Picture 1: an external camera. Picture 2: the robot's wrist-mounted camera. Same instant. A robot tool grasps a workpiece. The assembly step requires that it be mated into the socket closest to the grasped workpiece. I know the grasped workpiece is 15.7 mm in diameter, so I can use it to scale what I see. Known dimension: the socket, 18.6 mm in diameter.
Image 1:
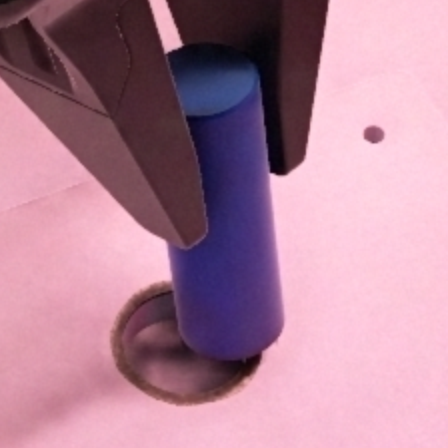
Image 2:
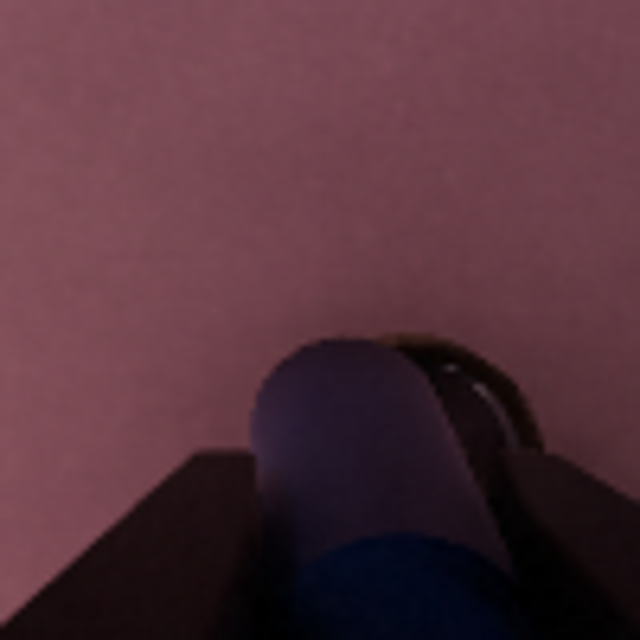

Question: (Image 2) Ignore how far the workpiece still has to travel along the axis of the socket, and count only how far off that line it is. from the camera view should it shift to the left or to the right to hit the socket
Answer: to the right
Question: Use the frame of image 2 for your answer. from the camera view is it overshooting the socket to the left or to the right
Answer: to the left
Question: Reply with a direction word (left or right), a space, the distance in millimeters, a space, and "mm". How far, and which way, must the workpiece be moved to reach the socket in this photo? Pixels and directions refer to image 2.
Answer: right 5.7 mm
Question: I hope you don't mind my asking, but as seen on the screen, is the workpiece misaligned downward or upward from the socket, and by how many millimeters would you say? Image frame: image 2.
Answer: Upward, 3.6 mm
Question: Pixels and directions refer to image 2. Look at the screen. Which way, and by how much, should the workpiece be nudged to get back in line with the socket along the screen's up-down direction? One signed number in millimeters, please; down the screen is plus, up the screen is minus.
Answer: +3.6 mm
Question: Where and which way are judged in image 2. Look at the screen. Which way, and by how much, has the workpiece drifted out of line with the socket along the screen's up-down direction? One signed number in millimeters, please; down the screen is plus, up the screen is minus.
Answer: -3.6 mm
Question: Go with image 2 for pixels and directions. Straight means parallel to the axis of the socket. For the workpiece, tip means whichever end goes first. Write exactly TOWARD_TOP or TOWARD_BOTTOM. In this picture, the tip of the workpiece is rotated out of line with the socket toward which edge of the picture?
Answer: TOWARD_TOP
